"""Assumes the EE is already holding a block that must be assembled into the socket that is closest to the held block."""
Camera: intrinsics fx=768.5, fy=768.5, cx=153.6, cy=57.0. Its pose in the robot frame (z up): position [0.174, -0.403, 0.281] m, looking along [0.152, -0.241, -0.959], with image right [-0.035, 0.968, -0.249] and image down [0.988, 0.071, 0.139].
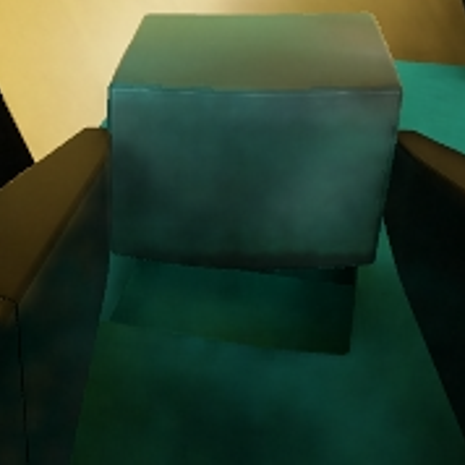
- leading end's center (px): (243, 210)
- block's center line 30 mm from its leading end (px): (250, 44)
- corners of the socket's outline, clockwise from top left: (135, 188), (361, 217), (352, 365), (67, 314)
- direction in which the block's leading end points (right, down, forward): [0.01, 0.92, 0.39]
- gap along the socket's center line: 14.5 mm
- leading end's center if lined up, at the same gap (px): (226, 193)
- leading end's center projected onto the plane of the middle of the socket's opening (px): (242, 280)
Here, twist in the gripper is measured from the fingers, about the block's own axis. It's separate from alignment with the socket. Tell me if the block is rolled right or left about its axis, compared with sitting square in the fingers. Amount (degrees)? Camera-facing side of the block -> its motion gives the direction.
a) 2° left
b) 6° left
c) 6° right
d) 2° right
b
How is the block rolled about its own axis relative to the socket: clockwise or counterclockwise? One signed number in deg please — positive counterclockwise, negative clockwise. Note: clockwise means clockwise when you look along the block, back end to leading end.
9
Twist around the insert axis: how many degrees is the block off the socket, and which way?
9°, counterclockwise
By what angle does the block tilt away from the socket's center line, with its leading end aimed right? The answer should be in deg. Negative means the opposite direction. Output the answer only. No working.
-1
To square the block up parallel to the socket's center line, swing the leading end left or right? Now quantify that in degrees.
right, 1°
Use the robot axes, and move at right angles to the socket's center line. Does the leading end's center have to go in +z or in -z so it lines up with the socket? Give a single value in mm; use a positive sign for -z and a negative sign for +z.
4.3
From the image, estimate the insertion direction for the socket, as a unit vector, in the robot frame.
[0.97, 0.00, -0.26]
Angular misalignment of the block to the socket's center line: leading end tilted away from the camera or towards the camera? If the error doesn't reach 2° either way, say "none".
none
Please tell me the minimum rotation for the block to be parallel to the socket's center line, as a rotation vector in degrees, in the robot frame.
[0, 0, 1]
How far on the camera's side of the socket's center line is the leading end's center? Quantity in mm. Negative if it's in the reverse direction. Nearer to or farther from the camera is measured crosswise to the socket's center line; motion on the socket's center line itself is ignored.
5.0
